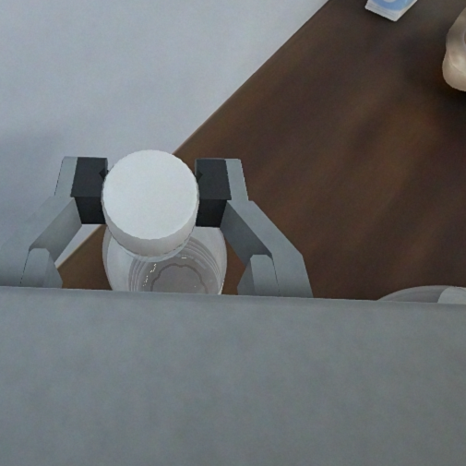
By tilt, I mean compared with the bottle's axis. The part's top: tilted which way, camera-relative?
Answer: Toward the camera.
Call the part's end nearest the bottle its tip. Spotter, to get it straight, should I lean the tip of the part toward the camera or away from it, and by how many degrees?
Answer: Toward the camera, 2.4°
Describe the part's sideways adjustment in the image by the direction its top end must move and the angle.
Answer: Left, 5.6°
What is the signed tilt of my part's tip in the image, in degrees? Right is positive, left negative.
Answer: -5.6°
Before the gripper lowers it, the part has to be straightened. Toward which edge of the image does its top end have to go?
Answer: Left
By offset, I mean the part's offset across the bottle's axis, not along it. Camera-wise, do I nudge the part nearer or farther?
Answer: farther
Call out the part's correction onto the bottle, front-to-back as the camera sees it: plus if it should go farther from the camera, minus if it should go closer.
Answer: +5 mm
